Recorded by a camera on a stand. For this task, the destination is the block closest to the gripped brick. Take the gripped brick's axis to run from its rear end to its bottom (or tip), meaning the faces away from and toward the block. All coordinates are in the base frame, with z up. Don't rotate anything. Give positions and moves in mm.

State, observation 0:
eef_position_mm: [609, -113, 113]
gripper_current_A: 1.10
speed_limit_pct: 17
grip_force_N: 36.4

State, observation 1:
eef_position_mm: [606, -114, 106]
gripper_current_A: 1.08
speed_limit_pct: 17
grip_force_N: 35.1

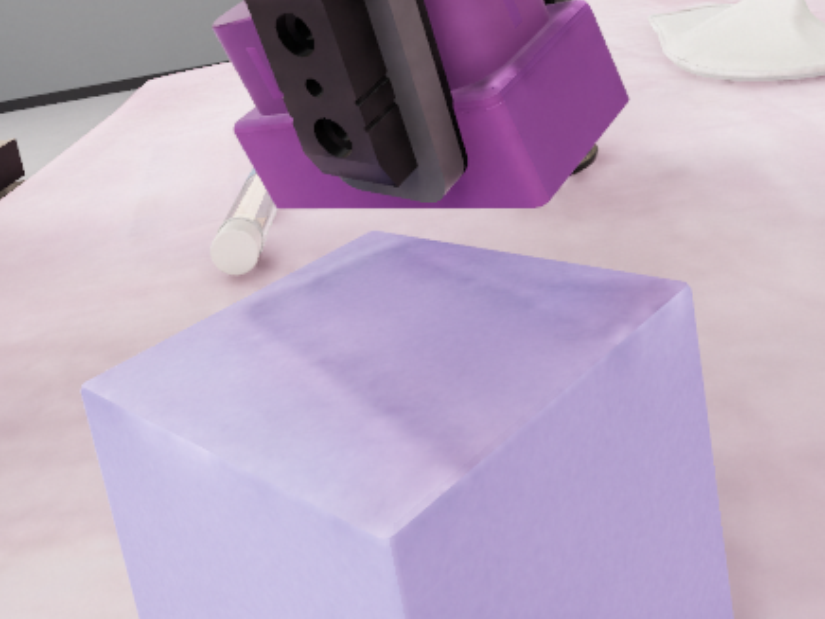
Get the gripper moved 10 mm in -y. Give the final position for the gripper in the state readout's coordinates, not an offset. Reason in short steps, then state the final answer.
Now at [606, -114, 106]
Move by [0, -10, 0]
x: 606 + 0 = 606
y: -114 - 10 = -124
z: 106 + 0 = 106
Answer: [606, -124, 106]

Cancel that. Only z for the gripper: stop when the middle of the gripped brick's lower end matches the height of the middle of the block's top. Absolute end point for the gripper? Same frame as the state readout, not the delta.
[606, -114, 86]
